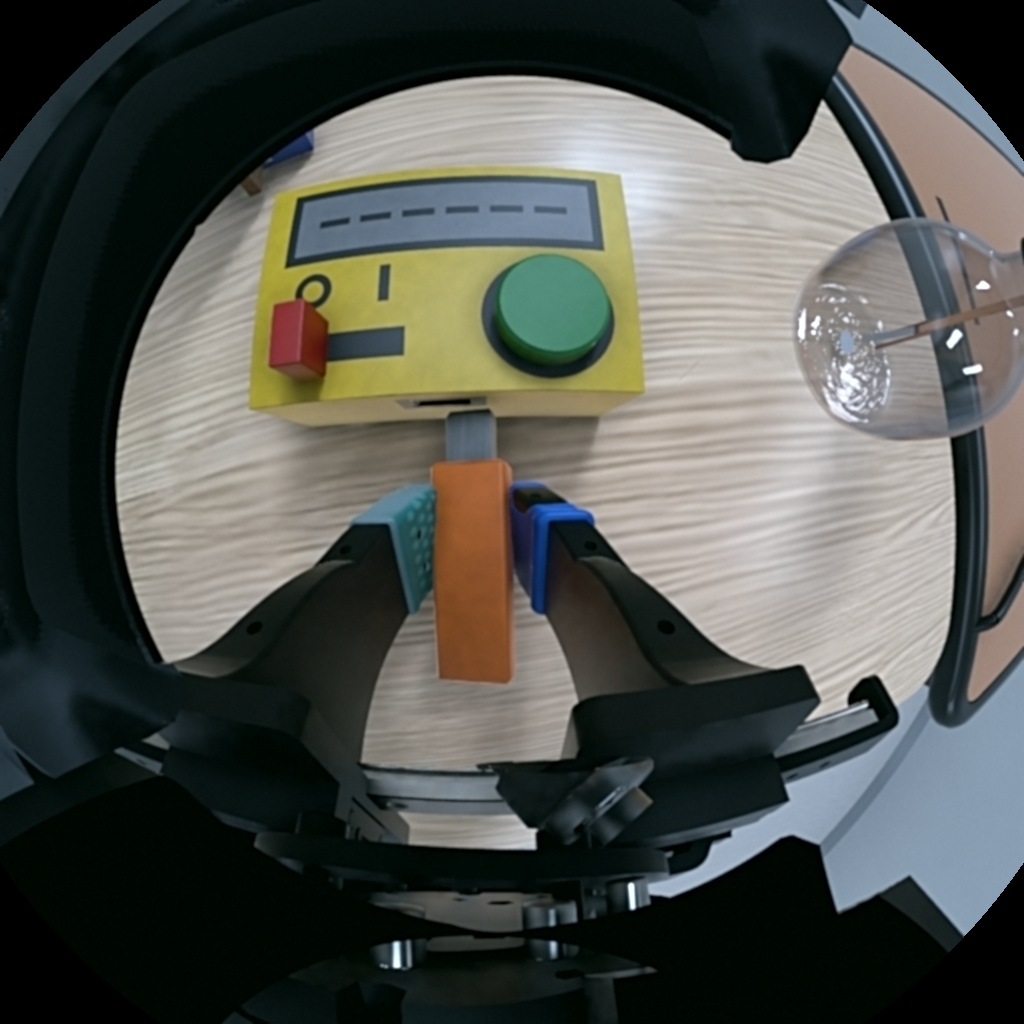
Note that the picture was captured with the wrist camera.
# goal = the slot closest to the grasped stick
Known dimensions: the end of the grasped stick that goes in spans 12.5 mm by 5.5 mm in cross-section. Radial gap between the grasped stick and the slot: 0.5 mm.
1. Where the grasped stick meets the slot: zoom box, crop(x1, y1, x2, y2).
crop(390, 370, 610, 590)
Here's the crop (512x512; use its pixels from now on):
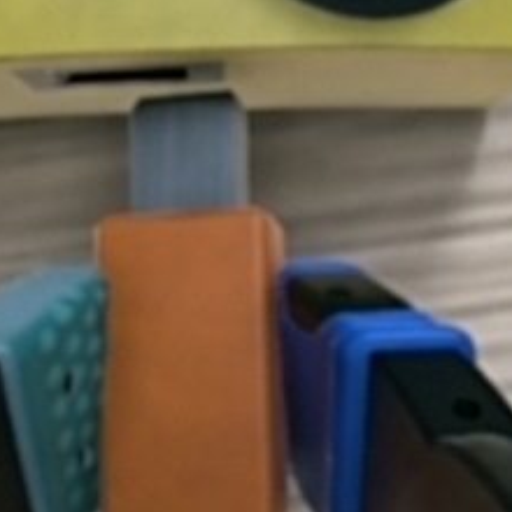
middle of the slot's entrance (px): (122, 76)

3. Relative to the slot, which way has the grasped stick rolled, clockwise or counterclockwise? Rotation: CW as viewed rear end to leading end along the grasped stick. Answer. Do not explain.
counterclockwise

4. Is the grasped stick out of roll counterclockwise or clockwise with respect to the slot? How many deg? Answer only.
14 degrees counterclockwise
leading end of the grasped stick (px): (188, 96)
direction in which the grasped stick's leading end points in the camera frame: [-0.02, -1.00, 0.04]
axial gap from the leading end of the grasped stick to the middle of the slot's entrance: 3.0 mm

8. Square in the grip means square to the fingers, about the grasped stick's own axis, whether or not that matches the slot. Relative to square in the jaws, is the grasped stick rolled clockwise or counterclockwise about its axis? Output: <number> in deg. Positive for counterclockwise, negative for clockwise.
12

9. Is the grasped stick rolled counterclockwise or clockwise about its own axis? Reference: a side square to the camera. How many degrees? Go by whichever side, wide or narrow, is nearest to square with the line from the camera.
16 degrees counterclockwise

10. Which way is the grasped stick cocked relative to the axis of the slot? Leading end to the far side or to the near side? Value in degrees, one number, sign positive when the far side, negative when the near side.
7

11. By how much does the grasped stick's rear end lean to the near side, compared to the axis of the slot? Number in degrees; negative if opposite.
7
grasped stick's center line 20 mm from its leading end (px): (190, 268)
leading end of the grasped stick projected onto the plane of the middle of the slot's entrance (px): (188, 71)
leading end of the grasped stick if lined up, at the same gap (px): (122, 101)

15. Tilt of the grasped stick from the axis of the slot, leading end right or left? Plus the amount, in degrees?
1 degree right
